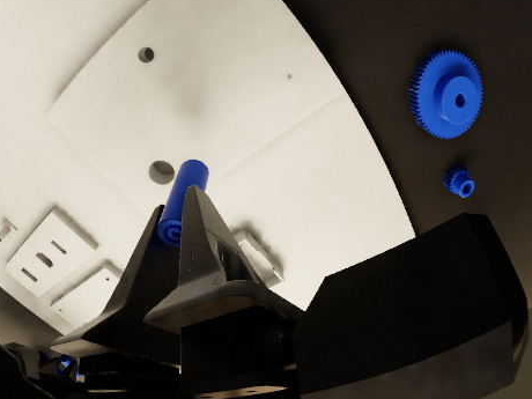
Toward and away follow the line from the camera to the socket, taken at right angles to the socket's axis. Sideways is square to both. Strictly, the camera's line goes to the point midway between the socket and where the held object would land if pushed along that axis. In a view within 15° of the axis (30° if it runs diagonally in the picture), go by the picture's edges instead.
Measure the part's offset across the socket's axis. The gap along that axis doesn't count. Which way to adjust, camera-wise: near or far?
Far.

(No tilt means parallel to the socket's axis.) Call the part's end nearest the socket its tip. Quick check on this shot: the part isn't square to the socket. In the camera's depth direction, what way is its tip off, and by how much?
Toward the camera, 6.4°

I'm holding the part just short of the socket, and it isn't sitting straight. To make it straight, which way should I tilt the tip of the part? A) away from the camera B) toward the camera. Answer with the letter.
A

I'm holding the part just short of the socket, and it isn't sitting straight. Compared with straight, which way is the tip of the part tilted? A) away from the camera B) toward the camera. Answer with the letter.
B

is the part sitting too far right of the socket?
yes
